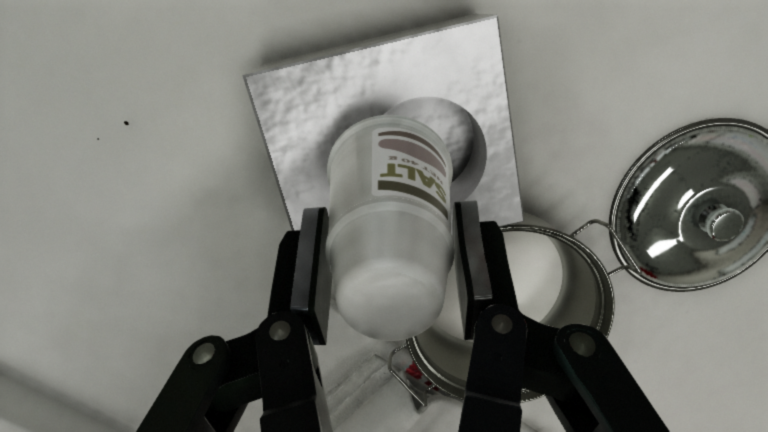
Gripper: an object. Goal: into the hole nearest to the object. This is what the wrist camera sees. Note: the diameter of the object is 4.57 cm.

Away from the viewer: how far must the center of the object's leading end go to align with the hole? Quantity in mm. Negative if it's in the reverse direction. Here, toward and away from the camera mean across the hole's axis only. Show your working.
Leading end at (389, 172), hole at (425, 158)
Gap along the axis ≈ 19.8 mm
Pushed straight in, it lands at (387, 157)
Its miss has a component of 12.1 px toward the viewer
Scale that way ≈ 2.39 px/mm
Offset = 12.1 / 2.39 = 5.1 mm
So: +5.1
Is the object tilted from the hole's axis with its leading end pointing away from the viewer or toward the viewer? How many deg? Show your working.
Leading end at (389, 172)
50 mm back along its center line: (387, 259)
If it were straight, that would be at (398, 225)
The difference has a component of 32.1 px away from the viewer
At about 3.21 px/mm, that's 32.1 / 3.21 = 10.0 mm
Its tail end leans asin(10.0 / 50) = 12° that way, so its leading end points toward the viewer
So: 12° toward
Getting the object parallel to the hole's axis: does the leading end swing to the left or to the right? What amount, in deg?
7° left
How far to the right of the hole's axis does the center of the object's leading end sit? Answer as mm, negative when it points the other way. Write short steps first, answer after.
Leading end at (389, 172), hole at (425, 158)
Gap along the axis ≈ 19.8 mm
Pushed straight in, it lands at (387, 157)
Its miss has a component of 36.5 px to the left
Scale that way ≈ 2.48 px/mm
Offset = 36.5 / 2.48 = 14.7 mm
So: -14.7
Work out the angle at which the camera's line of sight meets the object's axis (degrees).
30
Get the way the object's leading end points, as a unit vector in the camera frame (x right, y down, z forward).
[0.02, -0.57, 0.82]
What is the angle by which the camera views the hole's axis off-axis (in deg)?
17
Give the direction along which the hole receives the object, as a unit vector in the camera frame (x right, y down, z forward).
[-0.04, -0.38, 0.93]
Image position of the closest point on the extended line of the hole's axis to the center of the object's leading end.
(431, 173)
